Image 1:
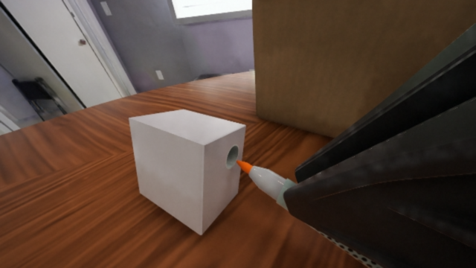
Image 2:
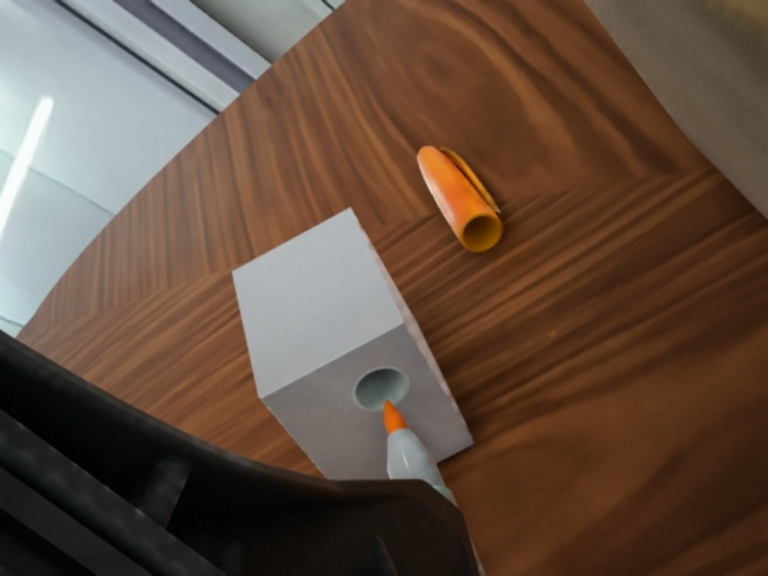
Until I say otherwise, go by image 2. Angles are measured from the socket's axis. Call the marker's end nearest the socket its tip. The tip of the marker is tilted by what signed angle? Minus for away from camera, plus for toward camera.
+12°
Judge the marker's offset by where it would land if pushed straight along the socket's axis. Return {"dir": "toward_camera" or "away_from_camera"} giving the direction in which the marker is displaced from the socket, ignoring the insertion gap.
{"dir": "away_from_camera"}
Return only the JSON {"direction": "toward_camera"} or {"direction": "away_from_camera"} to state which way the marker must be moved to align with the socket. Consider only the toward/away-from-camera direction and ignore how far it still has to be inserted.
{"direction": "toward_camera"}
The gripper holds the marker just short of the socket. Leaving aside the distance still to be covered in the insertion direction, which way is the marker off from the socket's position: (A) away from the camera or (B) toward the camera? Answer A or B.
A
